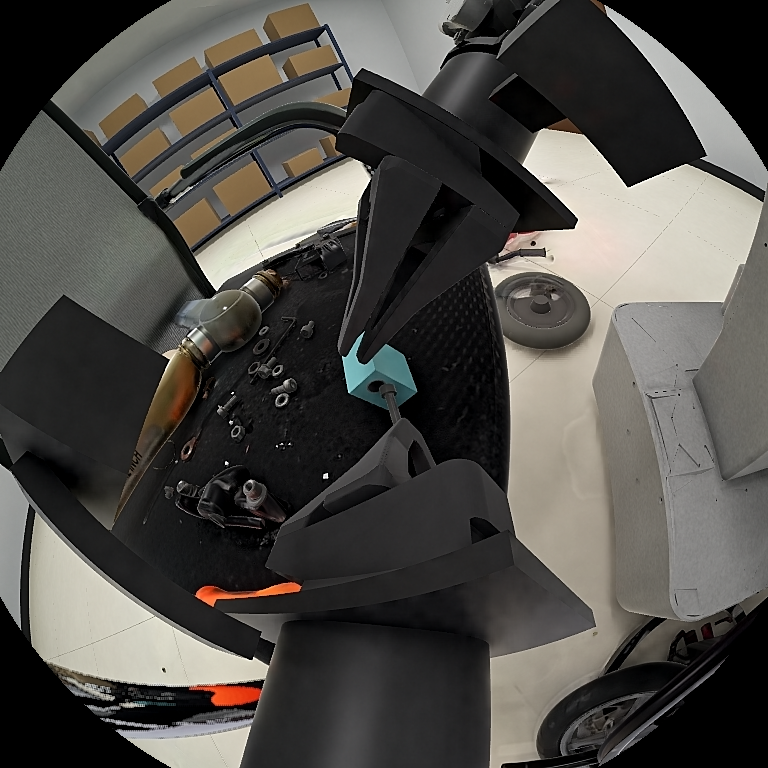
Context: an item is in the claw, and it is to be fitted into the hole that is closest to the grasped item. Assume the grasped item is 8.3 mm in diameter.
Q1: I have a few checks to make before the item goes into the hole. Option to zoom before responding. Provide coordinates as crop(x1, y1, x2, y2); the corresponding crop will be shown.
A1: crop(330, 350, 430, 450)
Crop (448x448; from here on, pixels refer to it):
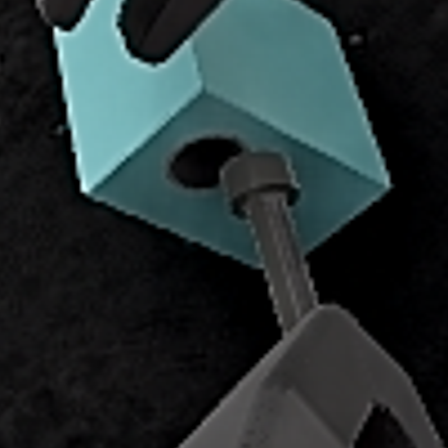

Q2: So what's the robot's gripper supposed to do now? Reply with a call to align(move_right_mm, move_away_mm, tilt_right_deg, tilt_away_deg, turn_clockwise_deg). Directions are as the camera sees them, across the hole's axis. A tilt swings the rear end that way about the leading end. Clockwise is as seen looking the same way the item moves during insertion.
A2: align(-5.0, 0.3, -1, -9, 0)
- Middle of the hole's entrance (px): [208, 163]
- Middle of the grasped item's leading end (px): [253, 164]
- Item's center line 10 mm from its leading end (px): [275, 238]
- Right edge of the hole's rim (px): [245, 153]
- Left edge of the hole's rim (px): [170, 173]
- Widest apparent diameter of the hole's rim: 76 px
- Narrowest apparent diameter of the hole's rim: 49 px
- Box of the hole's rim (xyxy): [170, 137, 245, 188]
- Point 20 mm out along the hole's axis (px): [243, 300]
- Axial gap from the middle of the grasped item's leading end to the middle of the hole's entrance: 2 mm
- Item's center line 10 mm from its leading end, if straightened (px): [272, 231]
